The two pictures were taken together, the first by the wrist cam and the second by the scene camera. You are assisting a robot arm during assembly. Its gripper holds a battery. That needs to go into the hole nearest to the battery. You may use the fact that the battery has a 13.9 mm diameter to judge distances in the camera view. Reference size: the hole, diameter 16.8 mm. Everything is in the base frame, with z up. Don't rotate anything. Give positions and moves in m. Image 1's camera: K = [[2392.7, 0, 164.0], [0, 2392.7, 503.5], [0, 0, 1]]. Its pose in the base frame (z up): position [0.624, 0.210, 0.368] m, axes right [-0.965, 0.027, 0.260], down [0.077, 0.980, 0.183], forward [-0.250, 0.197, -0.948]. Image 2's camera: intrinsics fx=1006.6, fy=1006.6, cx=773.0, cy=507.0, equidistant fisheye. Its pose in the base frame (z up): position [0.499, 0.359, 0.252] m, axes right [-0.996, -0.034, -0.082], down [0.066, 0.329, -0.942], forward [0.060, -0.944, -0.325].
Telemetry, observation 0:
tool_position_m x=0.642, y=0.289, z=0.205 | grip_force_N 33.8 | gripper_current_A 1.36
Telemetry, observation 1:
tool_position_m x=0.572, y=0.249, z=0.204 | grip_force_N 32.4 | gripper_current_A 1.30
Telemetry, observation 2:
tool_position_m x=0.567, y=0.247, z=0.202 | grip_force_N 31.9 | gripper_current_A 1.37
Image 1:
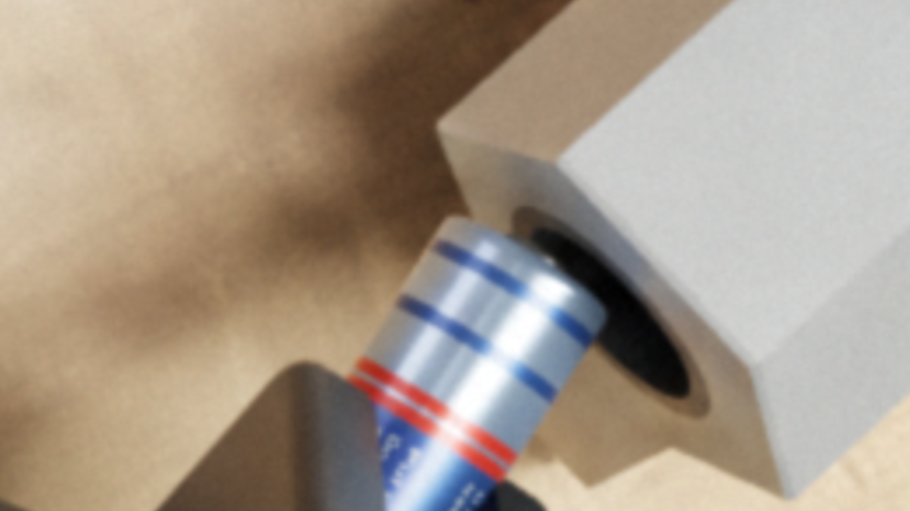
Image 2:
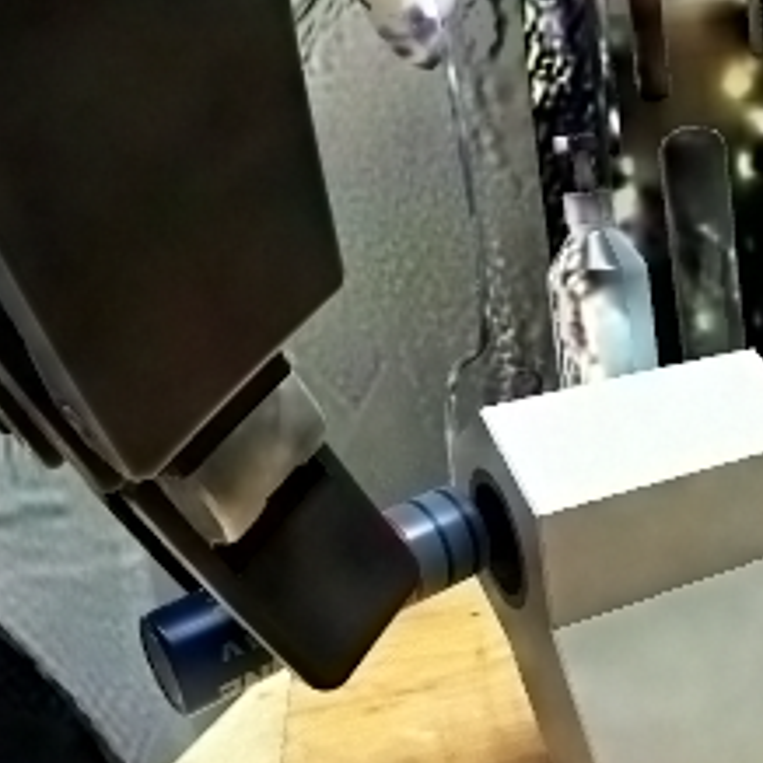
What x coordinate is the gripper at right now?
0.567 m
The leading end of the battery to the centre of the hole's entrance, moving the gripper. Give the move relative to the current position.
x=-0.006, y=0.005, z=0.000
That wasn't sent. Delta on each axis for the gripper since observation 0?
x=-0.075, y=-0.042, z=-0.003
